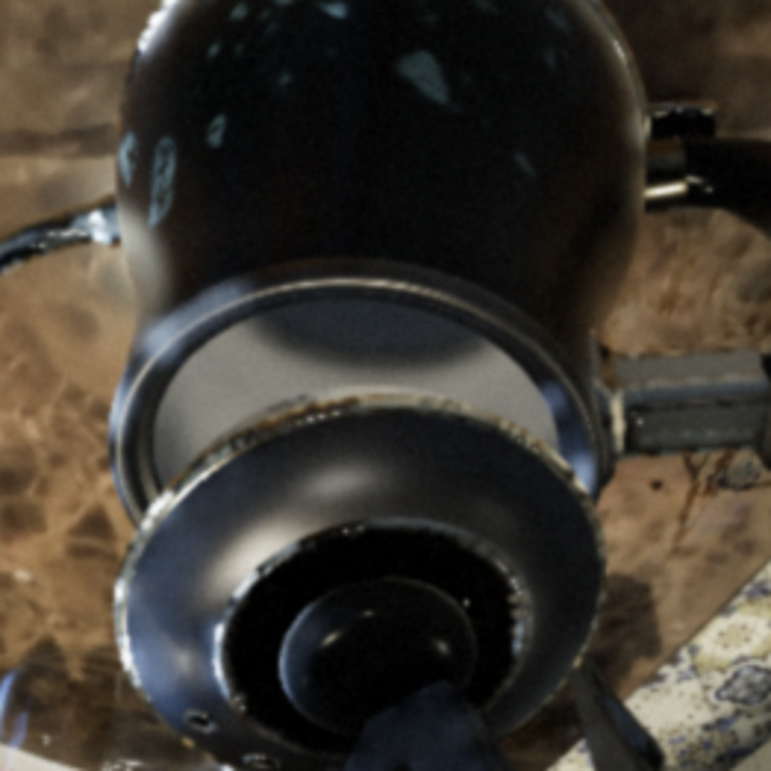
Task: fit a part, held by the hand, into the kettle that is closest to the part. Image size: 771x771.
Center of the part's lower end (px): (355, 567)
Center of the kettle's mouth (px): (353, 489)
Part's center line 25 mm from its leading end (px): (380, 665)
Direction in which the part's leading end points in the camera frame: [-0.18, -0.38, 0.91]
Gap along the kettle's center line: 17.8 mm
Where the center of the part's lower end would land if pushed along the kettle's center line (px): (360, 495)
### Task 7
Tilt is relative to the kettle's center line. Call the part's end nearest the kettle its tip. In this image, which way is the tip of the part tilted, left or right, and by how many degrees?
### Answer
Left, 11 degrees
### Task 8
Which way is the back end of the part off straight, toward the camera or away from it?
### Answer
Toward the camera, by 12°.
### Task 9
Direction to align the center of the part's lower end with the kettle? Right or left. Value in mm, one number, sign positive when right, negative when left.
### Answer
-1.4
